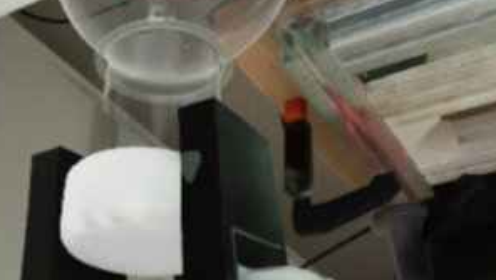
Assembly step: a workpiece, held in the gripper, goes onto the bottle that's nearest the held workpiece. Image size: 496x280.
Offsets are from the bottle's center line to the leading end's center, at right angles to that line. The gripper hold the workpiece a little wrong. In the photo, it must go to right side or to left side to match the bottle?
Right side

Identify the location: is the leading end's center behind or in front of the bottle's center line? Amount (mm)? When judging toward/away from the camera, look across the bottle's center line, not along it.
2 mm behind

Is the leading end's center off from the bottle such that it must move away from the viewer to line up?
No

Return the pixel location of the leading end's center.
[146, 186]

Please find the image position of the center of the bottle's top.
[162, 109]

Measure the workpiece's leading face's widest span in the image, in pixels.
160

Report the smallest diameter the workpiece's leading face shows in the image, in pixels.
74

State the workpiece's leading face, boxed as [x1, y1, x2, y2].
[67, 145, 226, 219]

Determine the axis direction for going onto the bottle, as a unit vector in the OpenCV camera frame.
[0.04, -0.79, 0.61]

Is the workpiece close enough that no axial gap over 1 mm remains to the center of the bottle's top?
No

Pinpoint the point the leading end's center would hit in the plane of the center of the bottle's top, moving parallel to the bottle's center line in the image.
[151, 113]

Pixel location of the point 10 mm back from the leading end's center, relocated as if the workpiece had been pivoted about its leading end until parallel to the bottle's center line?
[143, 241]
